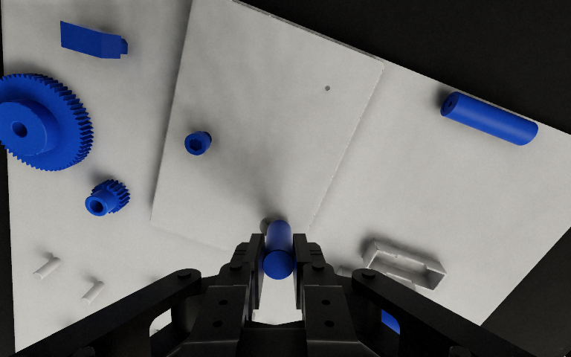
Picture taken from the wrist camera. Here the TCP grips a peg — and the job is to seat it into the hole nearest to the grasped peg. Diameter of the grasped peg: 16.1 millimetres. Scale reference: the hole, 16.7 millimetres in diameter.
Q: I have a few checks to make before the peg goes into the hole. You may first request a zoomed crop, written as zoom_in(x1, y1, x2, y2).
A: zoom_in(210, 200, 340, 330)
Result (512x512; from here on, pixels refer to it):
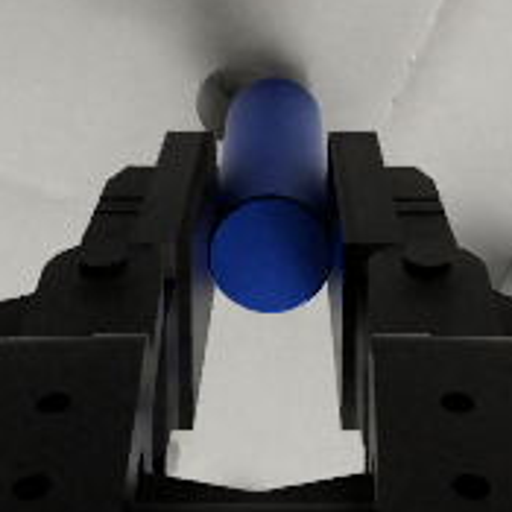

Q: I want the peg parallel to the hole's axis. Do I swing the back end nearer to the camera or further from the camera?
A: Further

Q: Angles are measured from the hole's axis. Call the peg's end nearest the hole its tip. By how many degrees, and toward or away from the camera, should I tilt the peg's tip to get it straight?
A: 14 degrees, toward the camera.

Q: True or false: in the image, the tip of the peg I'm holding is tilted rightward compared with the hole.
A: False
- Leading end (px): (274, 122)
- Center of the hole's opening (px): (244, 107)
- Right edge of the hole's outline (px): (292, 116)
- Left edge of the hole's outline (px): (196, 98)
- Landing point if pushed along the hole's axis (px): (276, 110)
